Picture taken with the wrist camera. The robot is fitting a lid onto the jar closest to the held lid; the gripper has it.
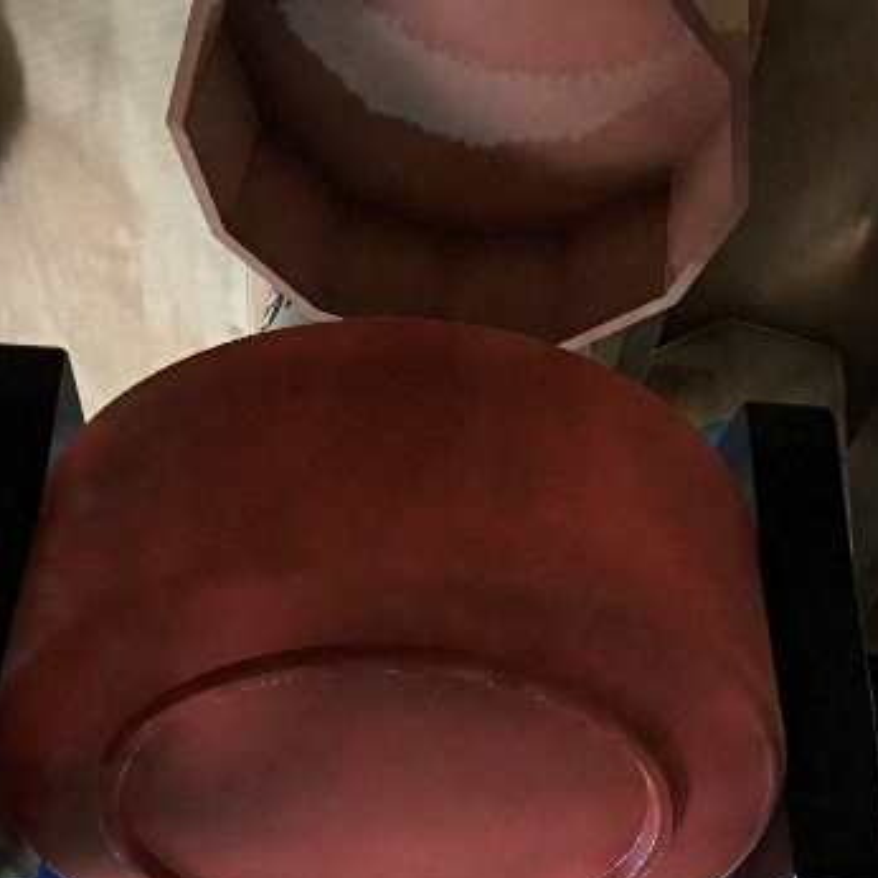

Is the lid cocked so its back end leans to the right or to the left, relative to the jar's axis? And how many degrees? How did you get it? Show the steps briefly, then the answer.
Leading end at (393, 593)
20 mm back along its center line: (387, 819)
If it were straight, that would be at (350, 832)
The difference has a component of 33.7 px to the right
At about 14.33 px/mm, that's 33.7 / 14.33 = 2.4 mm
Its back end leans asin(2.4 / 20) = 7° that way, so its leading end points to the left
=> 7° right
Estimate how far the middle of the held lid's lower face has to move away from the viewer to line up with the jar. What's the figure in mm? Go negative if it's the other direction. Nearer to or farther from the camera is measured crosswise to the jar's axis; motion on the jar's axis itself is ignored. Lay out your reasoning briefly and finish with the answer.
Leading end at (393, 593), jar at (455, 162)
Gap along the axis ≈ 34.5 mm
Pushed straight on, it lands at (448, 283)
Its miss has a component of 119.6 px away from the viewer
Scale that way ≈ 8.36 px/mm
Offset = 119.6 / 8.36 = 14.3 mm
=> -14.3
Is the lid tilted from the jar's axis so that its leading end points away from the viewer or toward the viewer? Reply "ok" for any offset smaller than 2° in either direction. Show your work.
If it were straight, the lid would be seen about 59° from end-on
It's seen about 51° from end-on
Its back end leans 59 - 51 = 8° toward the viewer, so its leading end points away from the viewer
=> away
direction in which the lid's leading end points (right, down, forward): [0.01, -0.74, 0.68]
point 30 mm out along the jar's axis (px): (403, 436)
